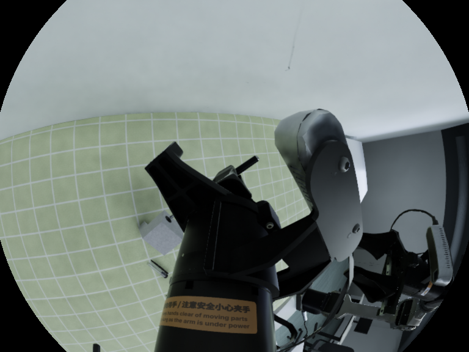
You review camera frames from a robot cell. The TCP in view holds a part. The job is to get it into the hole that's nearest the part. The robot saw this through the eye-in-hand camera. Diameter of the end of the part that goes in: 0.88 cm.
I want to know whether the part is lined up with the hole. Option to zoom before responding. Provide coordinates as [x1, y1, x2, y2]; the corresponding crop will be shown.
[130, 180, 230, 280]
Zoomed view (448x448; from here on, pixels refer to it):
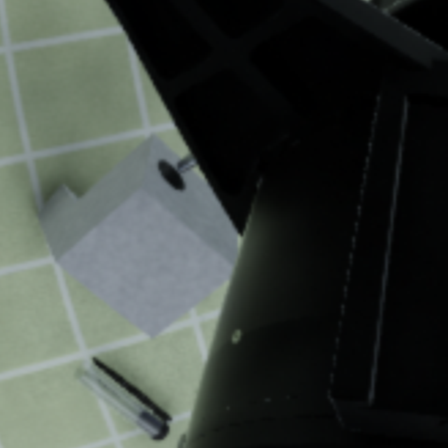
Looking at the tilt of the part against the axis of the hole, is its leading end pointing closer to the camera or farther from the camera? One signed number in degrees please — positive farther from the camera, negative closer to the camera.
8
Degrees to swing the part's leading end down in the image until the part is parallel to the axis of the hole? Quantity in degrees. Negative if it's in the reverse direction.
5
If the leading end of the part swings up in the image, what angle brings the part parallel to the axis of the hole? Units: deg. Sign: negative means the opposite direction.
-5
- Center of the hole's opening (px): [171, 175]
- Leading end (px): [179, 168]
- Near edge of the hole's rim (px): [166, 180]
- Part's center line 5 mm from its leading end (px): [191, 160]
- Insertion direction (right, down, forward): [-0.77, 0.64, -0.05]
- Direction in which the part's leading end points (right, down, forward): [-0.82, 0.56, 0.07]
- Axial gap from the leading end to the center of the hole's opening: 3.6 mm
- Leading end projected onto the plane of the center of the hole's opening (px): [171, 175]
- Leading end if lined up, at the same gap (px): [179, 168]
